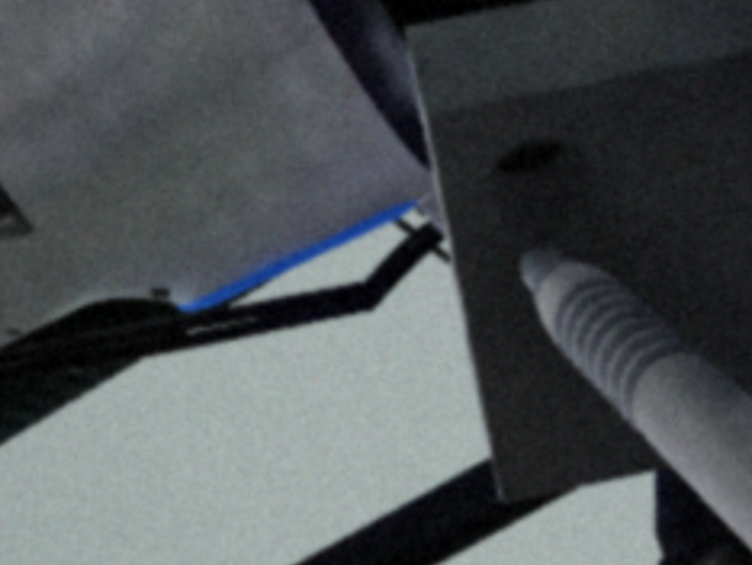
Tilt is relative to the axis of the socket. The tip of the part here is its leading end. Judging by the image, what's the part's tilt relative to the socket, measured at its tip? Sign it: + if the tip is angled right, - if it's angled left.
-9.6°
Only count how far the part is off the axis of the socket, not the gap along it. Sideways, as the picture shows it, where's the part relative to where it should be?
Too far left
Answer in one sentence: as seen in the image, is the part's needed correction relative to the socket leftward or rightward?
Its needed correction is rightward.
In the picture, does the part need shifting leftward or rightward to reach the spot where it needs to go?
It needs shifting rightward.
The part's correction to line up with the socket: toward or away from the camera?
Toward
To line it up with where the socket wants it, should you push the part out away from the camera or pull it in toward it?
Pull in
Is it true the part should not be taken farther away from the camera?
Yes
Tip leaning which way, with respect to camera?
Away from the camera.
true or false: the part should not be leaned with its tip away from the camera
true
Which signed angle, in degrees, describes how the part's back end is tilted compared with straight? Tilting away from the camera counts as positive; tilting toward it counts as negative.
-4.4°
